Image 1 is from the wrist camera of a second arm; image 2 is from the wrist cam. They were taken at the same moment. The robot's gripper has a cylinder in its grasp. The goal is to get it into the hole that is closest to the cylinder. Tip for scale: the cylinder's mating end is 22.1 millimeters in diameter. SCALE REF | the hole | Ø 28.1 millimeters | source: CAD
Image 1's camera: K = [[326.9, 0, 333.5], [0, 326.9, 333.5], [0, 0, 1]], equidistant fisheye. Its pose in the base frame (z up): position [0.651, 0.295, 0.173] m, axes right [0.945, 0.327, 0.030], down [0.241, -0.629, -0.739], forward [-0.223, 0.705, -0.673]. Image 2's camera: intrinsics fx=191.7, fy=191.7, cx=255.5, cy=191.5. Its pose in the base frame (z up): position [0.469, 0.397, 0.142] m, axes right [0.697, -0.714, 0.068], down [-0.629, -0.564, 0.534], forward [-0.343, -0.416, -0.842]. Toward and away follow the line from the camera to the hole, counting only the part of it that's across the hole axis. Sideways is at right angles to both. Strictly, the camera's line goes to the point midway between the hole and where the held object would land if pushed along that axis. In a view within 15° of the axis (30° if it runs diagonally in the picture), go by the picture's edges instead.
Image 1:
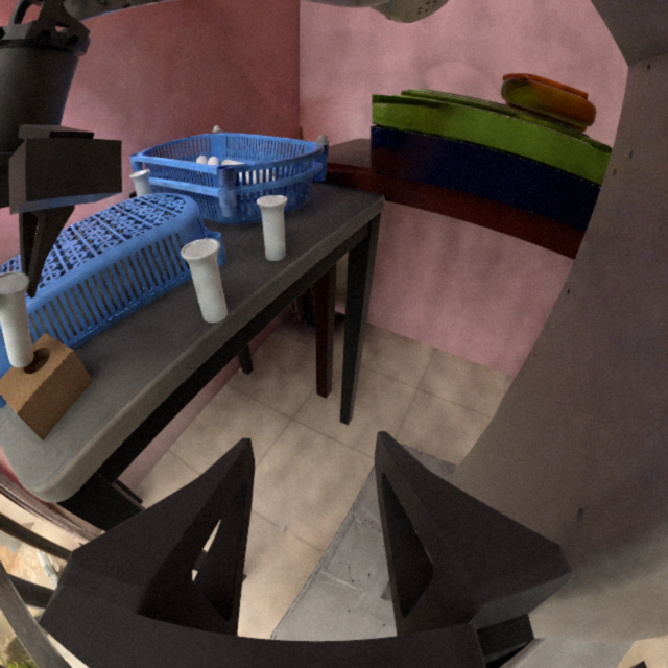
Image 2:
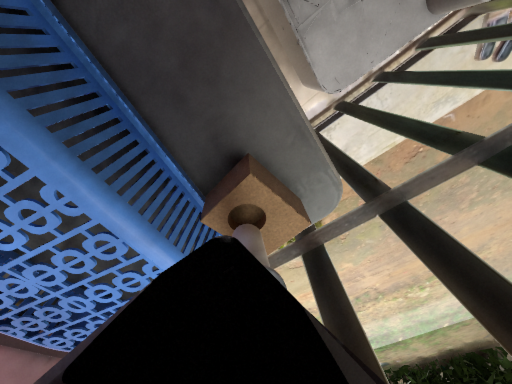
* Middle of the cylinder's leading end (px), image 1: (21, 358)
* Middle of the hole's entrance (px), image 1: (36, 360)
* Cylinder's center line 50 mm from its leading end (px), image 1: (11, 303)
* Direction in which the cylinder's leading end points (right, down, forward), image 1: [-0.40, 0.78, 0.48]
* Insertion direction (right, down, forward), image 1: [-0.03, 0.74, 0.67]
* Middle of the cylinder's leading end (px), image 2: (246, 237)
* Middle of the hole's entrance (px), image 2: (247, 219)
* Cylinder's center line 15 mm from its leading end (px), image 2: (247, 246)
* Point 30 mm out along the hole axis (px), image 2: (248, 252)
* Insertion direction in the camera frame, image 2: [-0.07, -0.53, 0.84]
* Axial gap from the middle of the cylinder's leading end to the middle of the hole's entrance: 6 mm
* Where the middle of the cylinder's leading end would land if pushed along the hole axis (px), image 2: (246, 232)
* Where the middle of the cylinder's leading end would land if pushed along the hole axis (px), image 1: (25, 363)
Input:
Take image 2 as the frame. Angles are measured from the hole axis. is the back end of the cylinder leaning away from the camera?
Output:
no
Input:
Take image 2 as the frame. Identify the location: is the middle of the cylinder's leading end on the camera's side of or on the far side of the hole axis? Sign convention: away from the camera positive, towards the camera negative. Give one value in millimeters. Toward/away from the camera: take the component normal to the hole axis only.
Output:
12
